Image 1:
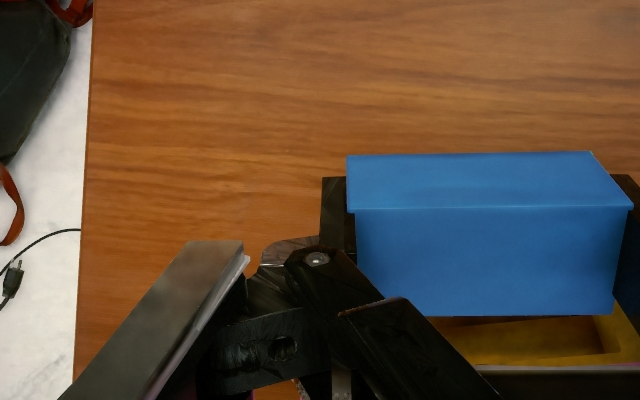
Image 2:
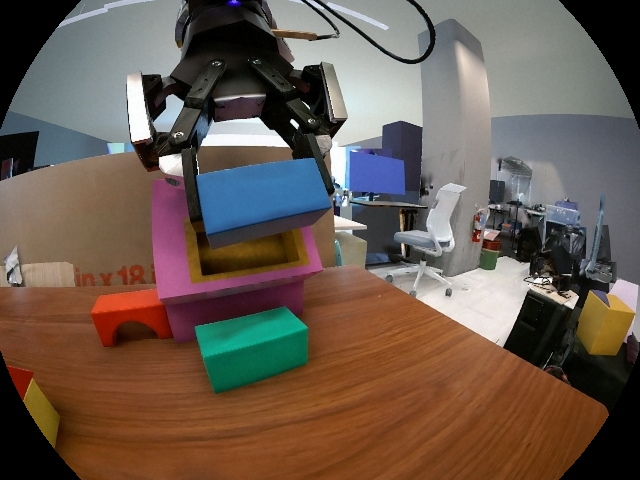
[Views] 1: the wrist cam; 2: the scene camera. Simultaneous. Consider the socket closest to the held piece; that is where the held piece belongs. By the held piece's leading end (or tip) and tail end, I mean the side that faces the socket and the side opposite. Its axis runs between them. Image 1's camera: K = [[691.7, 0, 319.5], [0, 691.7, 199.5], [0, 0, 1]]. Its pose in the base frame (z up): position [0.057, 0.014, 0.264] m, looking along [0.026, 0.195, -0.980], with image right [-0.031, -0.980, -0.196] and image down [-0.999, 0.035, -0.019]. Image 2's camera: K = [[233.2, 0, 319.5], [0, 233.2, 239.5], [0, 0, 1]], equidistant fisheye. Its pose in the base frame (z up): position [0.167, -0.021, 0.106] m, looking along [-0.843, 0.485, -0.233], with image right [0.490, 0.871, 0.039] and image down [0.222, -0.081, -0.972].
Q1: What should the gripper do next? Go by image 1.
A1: Swing the held piece's tail end 10° to the left and 5° nearer to the camera, pivoting on its leading end. Roll it 5° clockwise, as seen from its tail end. Move the held piece 2 mm to the right and 10 mm further from the camera. Then slide it straight in.

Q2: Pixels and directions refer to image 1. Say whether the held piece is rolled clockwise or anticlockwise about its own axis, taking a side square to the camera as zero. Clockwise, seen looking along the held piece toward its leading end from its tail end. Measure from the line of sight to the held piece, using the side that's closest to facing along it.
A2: Anticlockwise
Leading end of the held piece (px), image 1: [469, 282]
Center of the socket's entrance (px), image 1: [481, 319]
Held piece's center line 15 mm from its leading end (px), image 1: [473, 228]
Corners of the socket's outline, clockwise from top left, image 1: [367, 292], [590, 268], [622, 352], [362, 373]
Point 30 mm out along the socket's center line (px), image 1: [469, 228]
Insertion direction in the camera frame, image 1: [0.21, 0.84, 0.50]
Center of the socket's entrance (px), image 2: [248, 242]
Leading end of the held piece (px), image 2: [257, 212]
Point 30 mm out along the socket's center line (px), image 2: [263, 221]
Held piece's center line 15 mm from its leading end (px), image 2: [261, 202]
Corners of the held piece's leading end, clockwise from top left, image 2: [201, 200], [298, 182], [313, 225], [211, 250]
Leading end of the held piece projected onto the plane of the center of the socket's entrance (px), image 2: [248, 227]
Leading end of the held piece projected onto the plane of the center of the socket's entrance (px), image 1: [477, 344]

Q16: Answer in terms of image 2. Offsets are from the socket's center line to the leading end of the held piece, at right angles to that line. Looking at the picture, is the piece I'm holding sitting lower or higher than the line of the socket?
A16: higher

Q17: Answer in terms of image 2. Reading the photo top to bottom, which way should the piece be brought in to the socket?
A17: Toward the bottom
